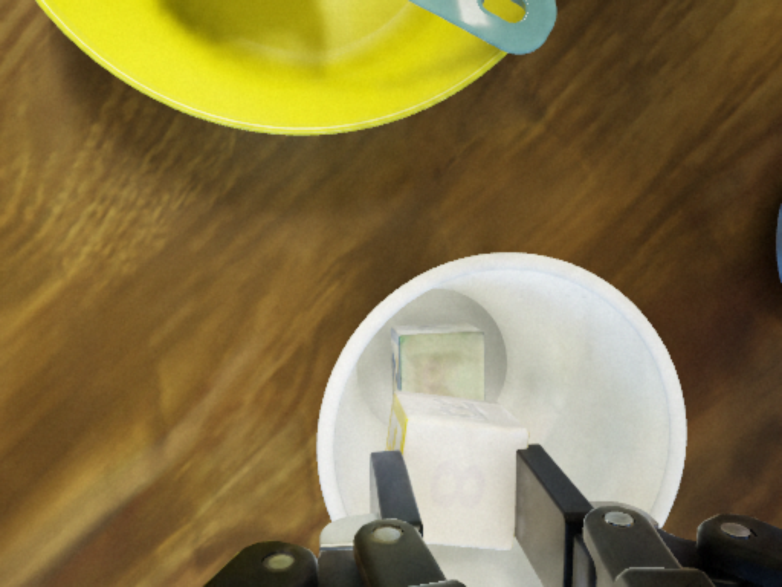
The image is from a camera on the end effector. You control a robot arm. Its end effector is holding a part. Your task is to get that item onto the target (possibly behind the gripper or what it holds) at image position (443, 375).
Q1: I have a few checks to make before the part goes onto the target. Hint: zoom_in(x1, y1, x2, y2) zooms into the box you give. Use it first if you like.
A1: zoom_in(240, 250, 540, 550)
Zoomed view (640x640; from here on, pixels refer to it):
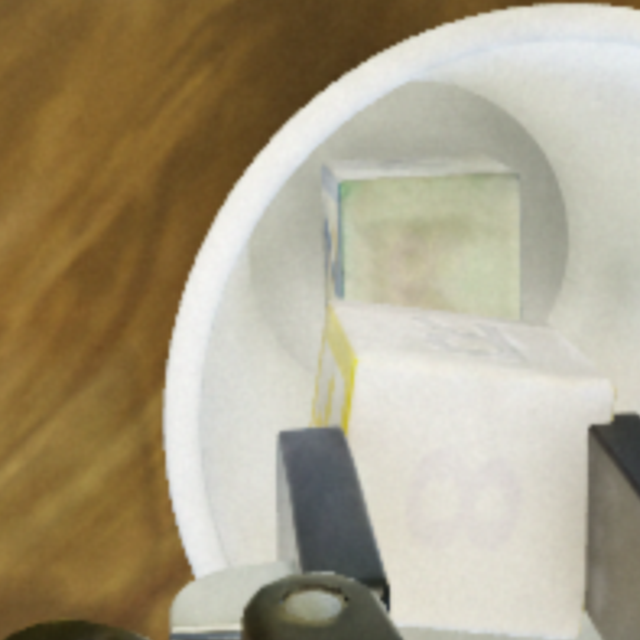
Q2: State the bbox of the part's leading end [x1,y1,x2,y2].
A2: [294, 296, 552, 544]
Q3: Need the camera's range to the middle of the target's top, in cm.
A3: 24.6 cm
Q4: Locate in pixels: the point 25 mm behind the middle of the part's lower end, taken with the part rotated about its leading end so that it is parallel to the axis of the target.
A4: [463, 488]
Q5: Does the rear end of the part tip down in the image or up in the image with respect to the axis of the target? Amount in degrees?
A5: down, 1°
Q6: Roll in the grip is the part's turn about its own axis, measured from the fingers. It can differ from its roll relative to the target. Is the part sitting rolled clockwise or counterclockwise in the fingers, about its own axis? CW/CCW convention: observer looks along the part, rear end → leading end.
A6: clockwise
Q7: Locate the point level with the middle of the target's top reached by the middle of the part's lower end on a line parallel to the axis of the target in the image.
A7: [368, 326]
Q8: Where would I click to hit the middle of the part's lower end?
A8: [424, 422]
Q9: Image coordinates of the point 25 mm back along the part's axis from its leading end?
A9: [463, 491]
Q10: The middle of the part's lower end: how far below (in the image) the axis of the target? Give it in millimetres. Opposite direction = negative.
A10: 9.4
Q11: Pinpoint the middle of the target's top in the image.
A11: [432, 267]
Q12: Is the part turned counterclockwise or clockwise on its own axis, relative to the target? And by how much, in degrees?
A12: clockwise, 9°
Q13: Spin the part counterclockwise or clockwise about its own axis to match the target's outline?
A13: counterclockwise
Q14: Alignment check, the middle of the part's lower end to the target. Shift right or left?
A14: right
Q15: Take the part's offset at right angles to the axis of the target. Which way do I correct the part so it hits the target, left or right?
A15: right
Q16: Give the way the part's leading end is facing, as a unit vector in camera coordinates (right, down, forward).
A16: [-0.10, -0.09, 0.99]
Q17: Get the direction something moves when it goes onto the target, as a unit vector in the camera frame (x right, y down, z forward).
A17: [-0.11, -0.08, 0.99]
